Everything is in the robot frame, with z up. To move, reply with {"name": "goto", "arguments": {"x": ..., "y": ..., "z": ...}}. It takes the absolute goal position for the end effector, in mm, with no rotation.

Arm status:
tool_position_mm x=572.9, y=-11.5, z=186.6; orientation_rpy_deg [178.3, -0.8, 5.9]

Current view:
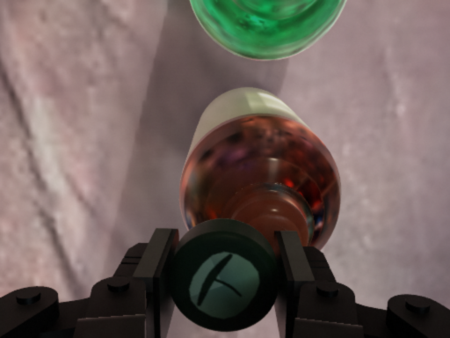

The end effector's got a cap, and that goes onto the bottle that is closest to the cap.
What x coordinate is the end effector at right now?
572.9 mm
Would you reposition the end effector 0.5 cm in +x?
{"name": "goto", "arguments": {"x": 577.9, "y": -11.5, "z": 186.6}}
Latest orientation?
[178.3, -0.8, 5.9]
